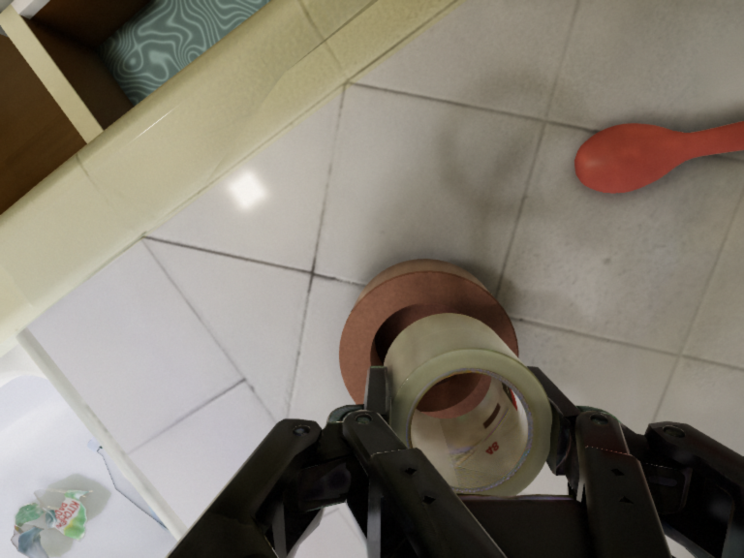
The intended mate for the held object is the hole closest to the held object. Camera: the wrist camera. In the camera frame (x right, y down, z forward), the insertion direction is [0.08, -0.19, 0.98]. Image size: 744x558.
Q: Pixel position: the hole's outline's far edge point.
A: x=436, y=411

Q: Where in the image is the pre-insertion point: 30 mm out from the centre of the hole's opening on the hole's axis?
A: x=430, y=385

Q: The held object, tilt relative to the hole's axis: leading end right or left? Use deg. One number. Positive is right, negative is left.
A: -4

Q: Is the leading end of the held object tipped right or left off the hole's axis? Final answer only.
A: left

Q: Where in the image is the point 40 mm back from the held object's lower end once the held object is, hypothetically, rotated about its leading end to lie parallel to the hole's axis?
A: x=457, y=424

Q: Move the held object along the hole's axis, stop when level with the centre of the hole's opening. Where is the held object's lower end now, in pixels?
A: x=441, y=355

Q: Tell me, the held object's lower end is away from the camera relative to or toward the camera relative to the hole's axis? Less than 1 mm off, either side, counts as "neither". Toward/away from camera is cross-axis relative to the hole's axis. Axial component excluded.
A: neither

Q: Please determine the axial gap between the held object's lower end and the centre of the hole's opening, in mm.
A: 24 mm

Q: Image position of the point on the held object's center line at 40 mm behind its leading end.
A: x=464, y=419

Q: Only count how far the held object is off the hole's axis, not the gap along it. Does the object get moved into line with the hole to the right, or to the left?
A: left

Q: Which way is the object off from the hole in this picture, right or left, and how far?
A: Right, 7 mm

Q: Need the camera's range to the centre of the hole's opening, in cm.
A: 21.2 cm

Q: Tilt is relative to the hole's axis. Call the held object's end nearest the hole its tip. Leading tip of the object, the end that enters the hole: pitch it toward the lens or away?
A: Toward the lens

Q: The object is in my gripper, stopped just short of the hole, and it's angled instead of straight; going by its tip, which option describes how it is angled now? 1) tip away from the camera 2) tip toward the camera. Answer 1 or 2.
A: 1

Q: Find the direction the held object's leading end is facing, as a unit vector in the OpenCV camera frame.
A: [0.02, -0.14, 0.99]

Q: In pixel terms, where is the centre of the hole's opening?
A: x=427, y=358
